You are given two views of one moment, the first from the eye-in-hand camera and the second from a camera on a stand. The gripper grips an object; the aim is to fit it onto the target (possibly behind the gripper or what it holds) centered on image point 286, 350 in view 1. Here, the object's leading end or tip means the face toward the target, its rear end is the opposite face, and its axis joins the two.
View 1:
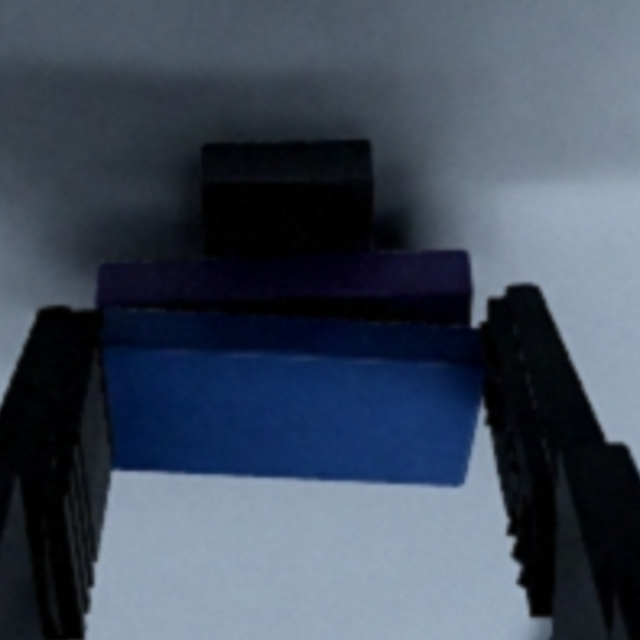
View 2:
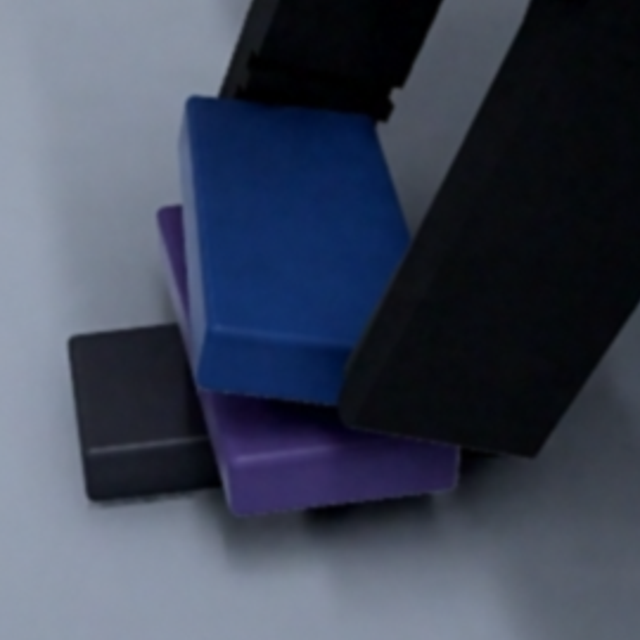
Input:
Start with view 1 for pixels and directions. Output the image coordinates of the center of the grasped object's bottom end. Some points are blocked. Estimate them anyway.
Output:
(286, 379)
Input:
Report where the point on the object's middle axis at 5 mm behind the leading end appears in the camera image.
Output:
(287, 408)
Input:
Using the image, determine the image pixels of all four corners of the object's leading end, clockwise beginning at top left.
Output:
(100, 303), (484, 323), (459, 450), (99, 432)
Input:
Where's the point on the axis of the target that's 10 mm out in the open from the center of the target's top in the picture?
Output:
(287, 420)
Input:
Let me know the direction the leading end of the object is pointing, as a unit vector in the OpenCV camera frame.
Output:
[0.00, -0.61, 0.79]
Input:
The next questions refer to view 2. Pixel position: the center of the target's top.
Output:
(288, 303)
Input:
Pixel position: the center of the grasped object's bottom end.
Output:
(287, 266)
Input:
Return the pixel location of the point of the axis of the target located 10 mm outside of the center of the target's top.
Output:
(286, 214)
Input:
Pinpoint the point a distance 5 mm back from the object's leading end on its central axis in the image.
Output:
(298, 221)
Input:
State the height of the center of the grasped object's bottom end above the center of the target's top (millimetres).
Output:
4 mm
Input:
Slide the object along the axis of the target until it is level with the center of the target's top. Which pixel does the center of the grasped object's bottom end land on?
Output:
(288, 303)
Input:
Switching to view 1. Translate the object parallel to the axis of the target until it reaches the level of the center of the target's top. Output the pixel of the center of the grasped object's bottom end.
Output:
(286, 350)
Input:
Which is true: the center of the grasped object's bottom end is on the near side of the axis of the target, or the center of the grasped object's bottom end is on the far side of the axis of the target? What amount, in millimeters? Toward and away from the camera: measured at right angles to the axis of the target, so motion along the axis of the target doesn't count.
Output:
0 mm
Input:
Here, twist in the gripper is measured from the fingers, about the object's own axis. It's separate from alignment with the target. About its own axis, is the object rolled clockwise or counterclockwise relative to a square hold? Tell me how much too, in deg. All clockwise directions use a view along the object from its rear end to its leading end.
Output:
Clockwise, 7°
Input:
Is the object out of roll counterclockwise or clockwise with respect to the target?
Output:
Clockwise
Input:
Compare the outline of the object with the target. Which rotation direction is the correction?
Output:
Counterclockwise
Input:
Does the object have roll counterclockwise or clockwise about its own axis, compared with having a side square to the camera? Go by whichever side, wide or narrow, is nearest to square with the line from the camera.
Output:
Clockwise
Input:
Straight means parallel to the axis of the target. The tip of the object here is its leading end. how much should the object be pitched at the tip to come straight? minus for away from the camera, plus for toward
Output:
+13°
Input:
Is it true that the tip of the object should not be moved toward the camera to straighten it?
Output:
No
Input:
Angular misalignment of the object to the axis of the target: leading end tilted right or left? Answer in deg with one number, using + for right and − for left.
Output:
0
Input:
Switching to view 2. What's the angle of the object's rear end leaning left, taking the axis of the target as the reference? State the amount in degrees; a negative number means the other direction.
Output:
-13
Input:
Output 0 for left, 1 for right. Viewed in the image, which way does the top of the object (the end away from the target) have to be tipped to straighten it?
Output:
0
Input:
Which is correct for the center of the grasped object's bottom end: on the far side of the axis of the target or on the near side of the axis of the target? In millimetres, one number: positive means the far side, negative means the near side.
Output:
0
